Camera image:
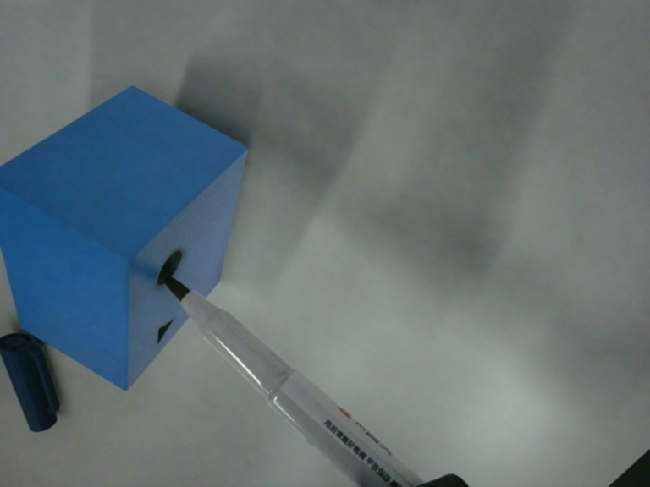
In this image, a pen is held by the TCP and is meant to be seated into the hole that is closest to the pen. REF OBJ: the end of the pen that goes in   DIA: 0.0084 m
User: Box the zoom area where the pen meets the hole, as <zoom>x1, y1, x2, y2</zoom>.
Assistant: <zoom>90, 180, 290, 380</zoom>
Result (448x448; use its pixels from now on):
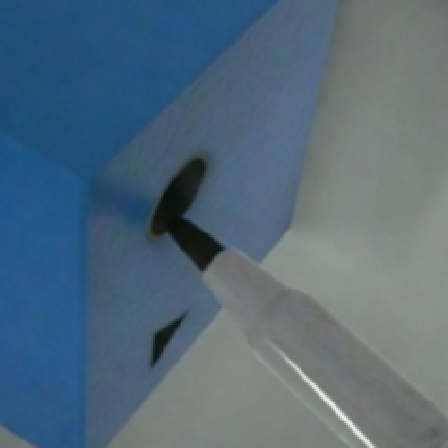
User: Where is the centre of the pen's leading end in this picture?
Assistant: (169, 218)
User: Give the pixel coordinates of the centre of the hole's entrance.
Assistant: (178, 197)
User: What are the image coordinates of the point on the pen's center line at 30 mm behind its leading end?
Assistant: (385, 418)
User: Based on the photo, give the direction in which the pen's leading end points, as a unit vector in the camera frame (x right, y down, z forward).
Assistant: [-0.75, -0.64, 0.14]
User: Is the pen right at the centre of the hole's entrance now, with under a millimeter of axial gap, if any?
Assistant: Yes
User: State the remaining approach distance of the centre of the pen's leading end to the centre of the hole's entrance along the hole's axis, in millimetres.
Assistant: 0.2 mm
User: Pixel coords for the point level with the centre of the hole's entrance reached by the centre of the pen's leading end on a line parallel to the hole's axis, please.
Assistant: (167, 218)
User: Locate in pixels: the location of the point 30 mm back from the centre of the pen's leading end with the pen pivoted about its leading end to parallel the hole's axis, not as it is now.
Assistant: (423, 366)
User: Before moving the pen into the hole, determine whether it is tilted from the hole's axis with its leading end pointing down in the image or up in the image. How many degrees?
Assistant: Up, 12°
